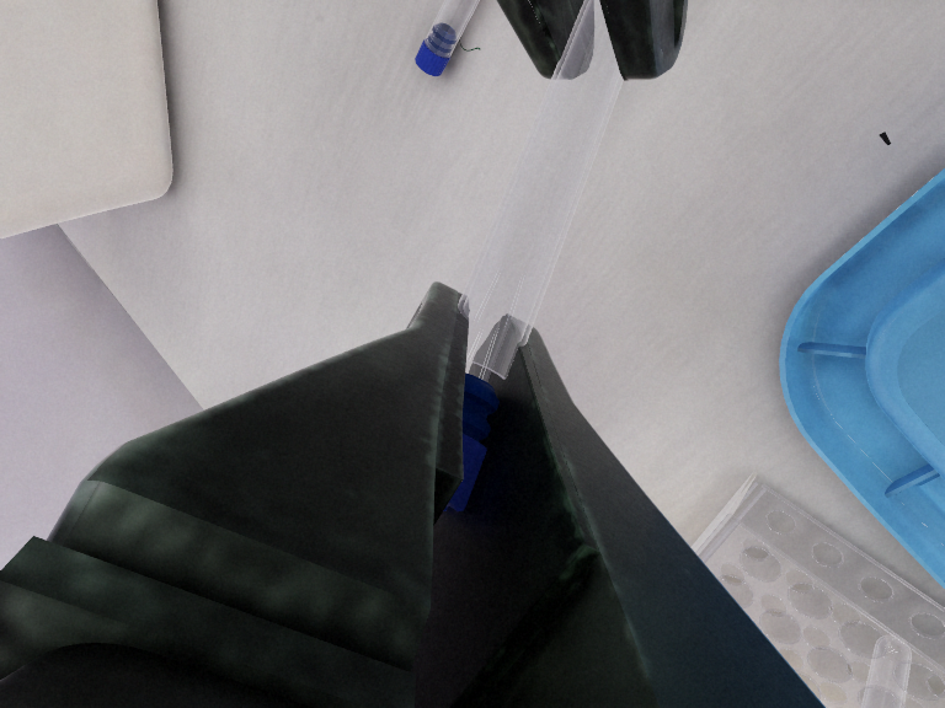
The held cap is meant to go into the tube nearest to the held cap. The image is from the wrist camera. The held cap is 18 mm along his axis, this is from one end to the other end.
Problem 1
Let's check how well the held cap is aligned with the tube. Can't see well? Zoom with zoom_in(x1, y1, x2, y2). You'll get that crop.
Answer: zoom_in(410, 310, 550, 450)
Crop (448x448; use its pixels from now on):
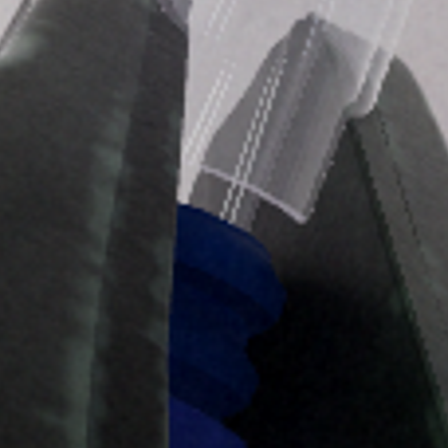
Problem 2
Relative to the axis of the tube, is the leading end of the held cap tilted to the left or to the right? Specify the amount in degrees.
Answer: 0°
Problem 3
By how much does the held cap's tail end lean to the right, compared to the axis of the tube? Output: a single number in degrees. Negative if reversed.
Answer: 0
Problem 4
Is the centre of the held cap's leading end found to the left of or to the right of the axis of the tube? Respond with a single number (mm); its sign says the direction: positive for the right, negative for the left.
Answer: 0
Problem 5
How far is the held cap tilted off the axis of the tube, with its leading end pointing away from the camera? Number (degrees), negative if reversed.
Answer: +6
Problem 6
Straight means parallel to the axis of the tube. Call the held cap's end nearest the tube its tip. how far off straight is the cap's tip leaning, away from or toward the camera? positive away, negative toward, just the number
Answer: +6°
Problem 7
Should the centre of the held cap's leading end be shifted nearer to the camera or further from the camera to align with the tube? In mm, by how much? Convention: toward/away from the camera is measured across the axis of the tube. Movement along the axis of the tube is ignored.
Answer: 2 mm further
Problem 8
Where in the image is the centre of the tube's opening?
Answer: x=202, y=198
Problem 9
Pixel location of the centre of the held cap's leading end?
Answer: x=194, y=235
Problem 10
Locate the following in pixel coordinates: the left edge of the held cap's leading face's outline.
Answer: x=91, y=195
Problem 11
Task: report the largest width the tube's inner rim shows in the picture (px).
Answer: 220
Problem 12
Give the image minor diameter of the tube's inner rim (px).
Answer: 52
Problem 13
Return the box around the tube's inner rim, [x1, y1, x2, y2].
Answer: [100, 150, 306, 243]
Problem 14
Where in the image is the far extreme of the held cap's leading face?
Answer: x=182, y=266
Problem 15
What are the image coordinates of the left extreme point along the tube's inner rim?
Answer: x=99, y=158
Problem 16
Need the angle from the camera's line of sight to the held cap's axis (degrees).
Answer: 72
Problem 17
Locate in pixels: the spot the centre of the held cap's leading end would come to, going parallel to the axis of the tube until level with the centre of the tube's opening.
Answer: x=211, y=192
